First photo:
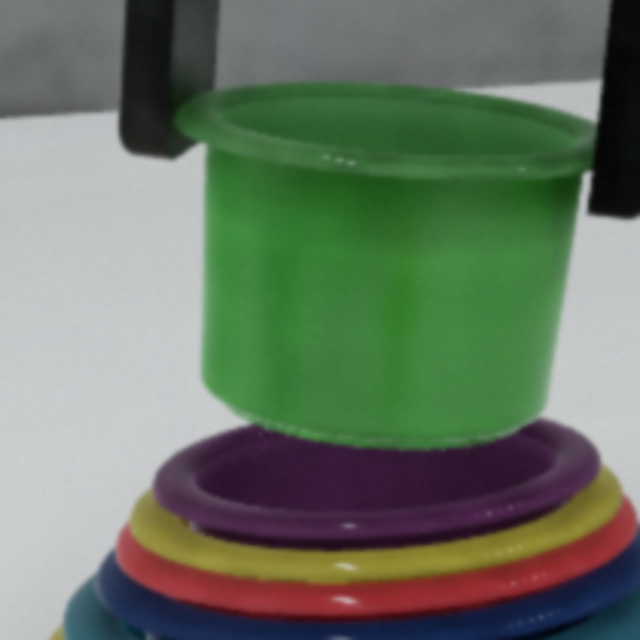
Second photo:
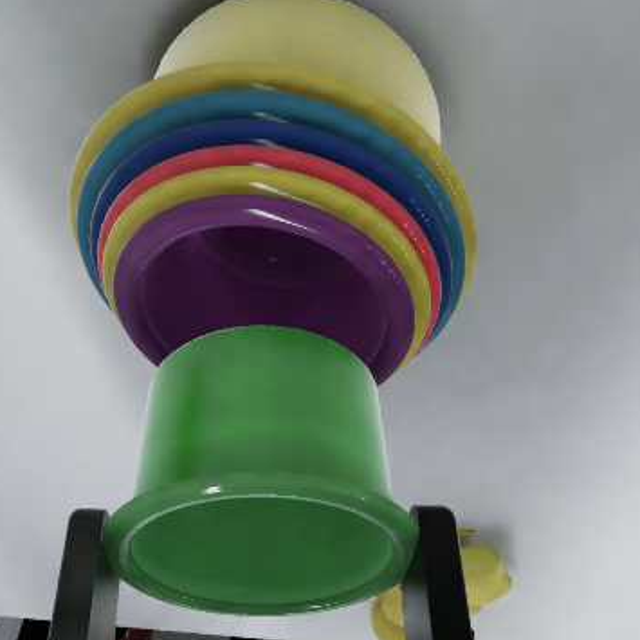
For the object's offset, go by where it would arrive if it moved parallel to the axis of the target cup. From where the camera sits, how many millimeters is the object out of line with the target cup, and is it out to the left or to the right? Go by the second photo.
3 mm, to the right

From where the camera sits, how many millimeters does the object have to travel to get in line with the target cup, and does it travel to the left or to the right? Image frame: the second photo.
3 mm, to the left

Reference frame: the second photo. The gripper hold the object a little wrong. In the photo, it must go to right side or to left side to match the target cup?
Left side

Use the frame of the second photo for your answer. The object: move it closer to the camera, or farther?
Closer

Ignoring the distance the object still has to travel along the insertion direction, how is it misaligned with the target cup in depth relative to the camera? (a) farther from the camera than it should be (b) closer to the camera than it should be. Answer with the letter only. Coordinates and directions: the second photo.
a

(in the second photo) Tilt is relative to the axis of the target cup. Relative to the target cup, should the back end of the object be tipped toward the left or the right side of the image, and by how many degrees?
Toward the left side, 8 degrees

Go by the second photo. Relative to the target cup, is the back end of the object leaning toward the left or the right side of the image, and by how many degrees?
Toward the right side, 8 degrees

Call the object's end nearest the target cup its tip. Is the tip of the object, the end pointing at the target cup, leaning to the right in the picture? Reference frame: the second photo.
No
